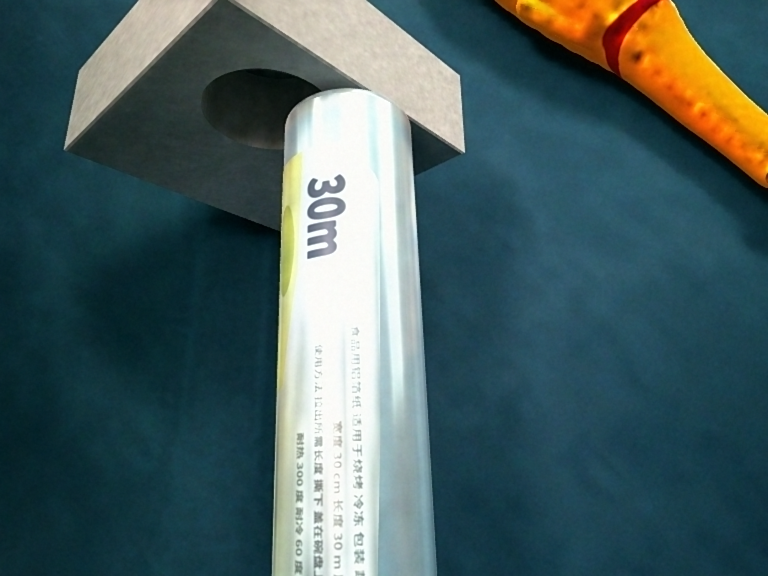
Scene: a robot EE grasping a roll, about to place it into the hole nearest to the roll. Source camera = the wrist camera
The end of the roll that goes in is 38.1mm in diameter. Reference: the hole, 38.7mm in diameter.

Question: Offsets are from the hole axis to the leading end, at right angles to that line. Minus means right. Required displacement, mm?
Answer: 23.8 mm
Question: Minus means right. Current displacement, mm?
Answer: -23.8 mm
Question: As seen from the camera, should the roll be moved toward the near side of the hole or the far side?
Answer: near
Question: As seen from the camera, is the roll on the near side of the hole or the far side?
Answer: far
